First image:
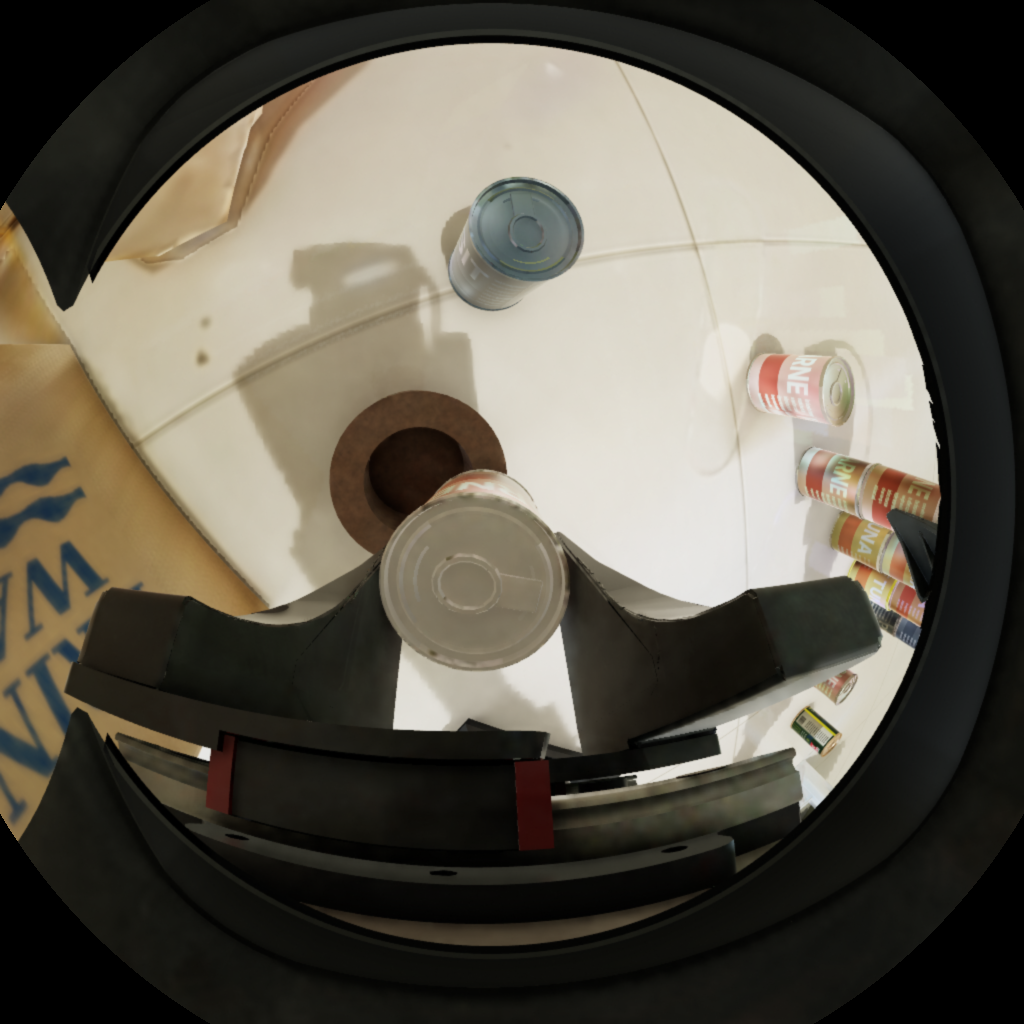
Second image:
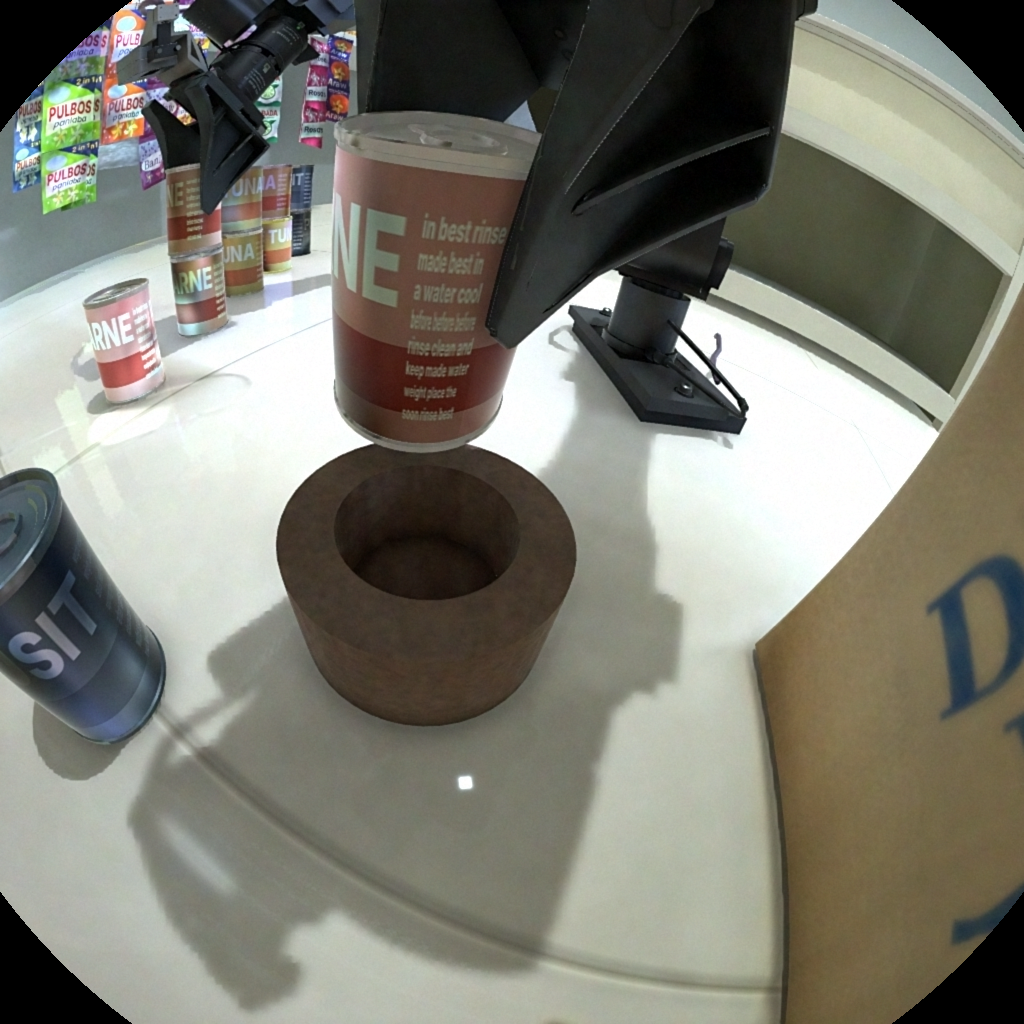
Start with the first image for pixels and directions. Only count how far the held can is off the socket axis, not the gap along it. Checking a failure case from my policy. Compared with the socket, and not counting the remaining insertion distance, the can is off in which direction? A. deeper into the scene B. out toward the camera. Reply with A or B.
A

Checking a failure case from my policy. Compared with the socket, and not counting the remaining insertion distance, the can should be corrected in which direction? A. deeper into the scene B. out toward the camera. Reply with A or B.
B

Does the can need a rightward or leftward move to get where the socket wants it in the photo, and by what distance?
Leftward, 20.0 mm

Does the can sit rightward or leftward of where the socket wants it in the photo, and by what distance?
Rightward, 20.0 mm

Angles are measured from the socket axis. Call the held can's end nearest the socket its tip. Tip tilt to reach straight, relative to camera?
12° toward the camera.

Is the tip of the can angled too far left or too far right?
Too far right

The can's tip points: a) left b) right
b

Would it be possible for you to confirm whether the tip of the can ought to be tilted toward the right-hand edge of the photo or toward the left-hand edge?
It ought to be tilted toward the left-hand edge.
